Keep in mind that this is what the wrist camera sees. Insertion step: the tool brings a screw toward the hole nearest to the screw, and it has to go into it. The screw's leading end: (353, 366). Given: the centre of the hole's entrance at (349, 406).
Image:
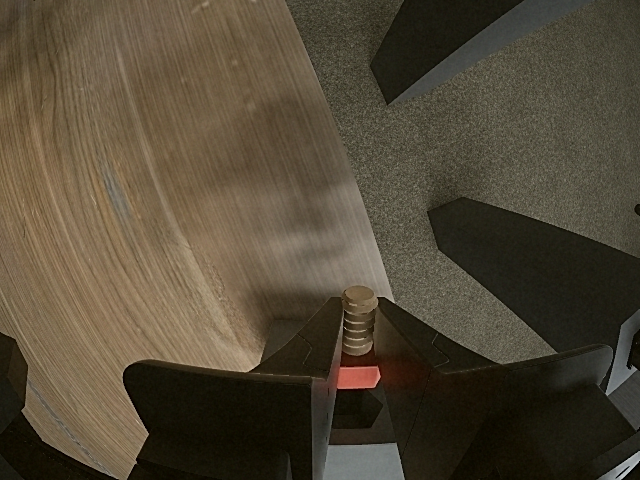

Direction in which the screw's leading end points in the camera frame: [-0.01, 0.93, 0.37]
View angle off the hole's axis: 44 deg
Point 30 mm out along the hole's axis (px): (355, 354)
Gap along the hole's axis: 25.6 mm
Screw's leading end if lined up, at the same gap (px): (354, 363)
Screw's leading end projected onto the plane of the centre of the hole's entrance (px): (348, 409)
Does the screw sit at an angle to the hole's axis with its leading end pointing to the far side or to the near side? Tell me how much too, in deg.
Far side, 7 deg
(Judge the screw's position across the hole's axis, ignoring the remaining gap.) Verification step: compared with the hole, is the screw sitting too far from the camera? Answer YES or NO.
NO
